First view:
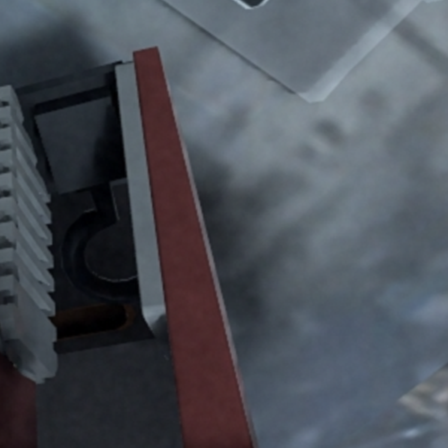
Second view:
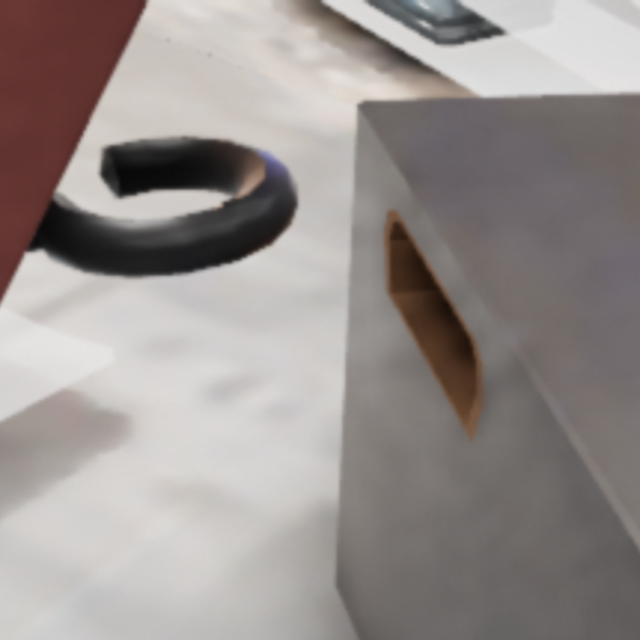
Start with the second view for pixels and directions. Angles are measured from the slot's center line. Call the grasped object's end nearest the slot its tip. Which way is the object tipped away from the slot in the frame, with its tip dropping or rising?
rising
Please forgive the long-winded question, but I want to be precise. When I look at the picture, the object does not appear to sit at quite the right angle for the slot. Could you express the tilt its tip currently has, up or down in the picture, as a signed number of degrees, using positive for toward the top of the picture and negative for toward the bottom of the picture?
+6°
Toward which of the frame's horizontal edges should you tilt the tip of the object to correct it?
Toward the bottom edge
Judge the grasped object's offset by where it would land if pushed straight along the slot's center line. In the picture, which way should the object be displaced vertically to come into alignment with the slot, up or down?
Down
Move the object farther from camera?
No
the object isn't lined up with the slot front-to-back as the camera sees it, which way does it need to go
forward, toward the camera
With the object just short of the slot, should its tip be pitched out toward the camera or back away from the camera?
Back away from the camera
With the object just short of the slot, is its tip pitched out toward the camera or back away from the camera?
Out toward the camera
